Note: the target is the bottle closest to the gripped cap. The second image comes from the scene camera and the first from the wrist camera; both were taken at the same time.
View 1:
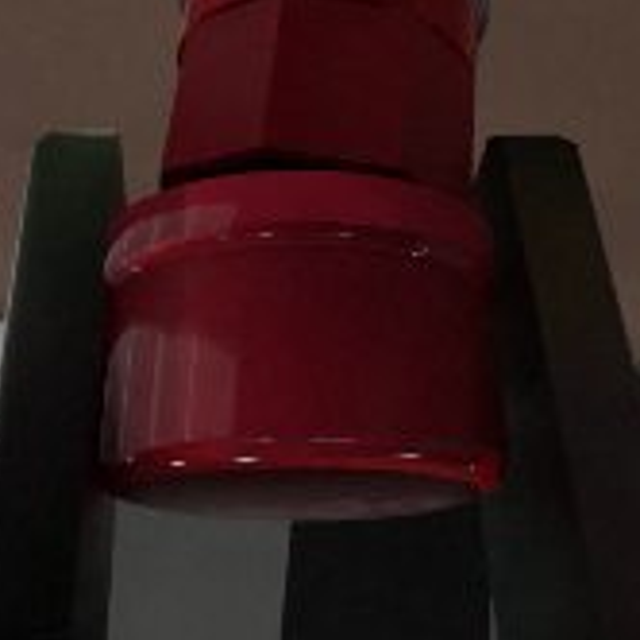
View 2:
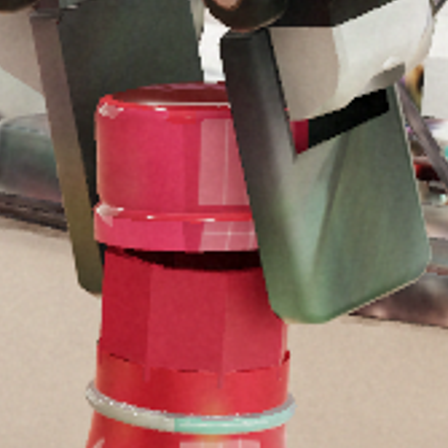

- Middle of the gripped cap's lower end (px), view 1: (296, 252)
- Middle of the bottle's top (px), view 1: (307, 220)
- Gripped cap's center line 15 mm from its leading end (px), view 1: (298, 461)
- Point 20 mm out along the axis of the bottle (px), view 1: (275, 503)
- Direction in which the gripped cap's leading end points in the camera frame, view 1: [0.00, -0.88, 0.47]
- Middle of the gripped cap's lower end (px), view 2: (213, 234)
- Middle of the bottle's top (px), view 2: (199, 250)
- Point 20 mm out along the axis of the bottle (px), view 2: (210, 91)
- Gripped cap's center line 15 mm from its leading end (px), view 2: (210, 112)
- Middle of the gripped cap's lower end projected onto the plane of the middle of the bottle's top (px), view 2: (212, 250)
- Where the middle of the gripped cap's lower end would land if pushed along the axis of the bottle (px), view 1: (299, 227)

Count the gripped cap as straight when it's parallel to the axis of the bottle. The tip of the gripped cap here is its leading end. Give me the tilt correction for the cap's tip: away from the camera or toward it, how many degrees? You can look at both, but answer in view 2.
Away from the camera, 5°

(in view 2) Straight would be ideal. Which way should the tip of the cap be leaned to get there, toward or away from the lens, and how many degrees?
Away from the lens, 5°

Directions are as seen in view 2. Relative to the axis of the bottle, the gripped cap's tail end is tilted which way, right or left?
Left

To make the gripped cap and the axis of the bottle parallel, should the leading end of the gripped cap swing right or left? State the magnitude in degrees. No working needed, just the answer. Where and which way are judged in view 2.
Left, 5°

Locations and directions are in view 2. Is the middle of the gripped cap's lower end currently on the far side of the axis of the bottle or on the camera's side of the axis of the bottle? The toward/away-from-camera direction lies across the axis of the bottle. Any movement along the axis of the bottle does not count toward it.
Far side

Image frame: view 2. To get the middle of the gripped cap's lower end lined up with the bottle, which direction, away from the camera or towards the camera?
Towards
